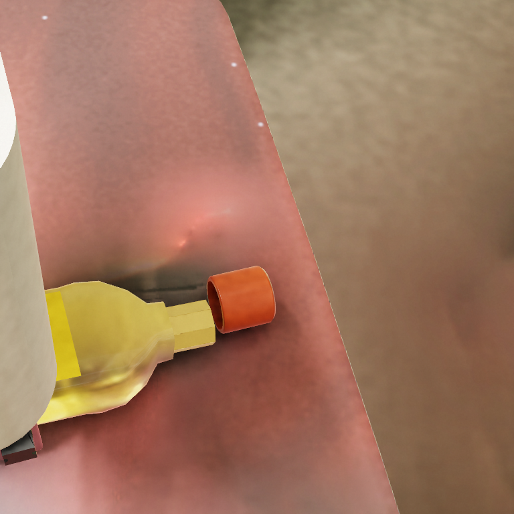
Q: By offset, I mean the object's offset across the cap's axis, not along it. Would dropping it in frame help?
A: No
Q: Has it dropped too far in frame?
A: Yes
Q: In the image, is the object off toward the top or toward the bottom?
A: Bottom
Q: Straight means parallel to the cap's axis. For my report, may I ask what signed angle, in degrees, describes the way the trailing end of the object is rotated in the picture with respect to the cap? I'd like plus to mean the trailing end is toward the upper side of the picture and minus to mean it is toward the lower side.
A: +1.8°
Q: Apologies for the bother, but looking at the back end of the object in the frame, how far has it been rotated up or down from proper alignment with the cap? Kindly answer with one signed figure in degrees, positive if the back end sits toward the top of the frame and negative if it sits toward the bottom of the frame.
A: +1.8°
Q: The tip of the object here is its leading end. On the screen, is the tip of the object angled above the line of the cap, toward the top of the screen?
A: No
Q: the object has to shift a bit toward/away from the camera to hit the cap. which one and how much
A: away, 3 mm
